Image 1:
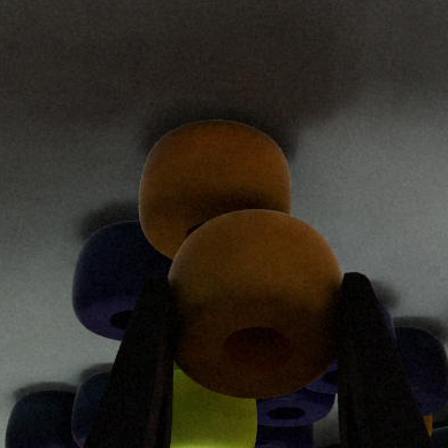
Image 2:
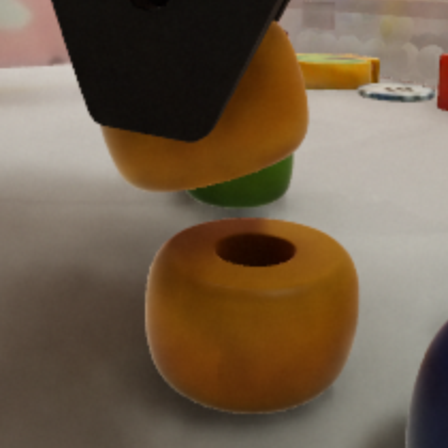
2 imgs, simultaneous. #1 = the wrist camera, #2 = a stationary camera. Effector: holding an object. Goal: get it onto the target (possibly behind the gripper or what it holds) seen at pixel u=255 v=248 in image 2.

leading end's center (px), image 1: [255, 261]
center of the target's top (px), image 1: [214, 238]
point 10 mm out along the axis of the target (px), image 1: [211, 288]
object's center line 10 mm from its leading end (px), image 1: [255, 307]
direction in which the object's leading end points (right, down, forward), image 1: [-0.05, -0.56, 0.82]
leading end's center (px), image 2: [218, 165]
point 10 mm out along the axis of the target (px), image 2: [258, 175]
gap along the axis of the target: 8.6 mm
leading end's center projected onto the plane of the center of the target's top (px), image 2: [217, 222]
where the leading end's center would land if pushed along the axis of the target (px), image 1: [255, 217]

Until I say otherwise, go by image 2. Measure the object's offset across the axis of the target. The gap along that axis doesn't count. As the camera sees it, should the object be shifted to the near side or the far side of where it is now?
the near side

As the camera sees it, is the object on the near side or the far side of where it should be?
the far side

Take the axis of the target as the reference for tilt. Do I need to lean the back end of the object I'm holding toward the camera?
Yes.

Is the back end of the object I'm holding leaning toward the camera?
No.

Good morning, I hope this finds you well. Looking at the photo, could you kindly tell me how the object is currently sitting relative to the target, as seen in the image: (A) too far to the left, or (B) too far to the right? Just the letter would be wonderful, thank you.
A
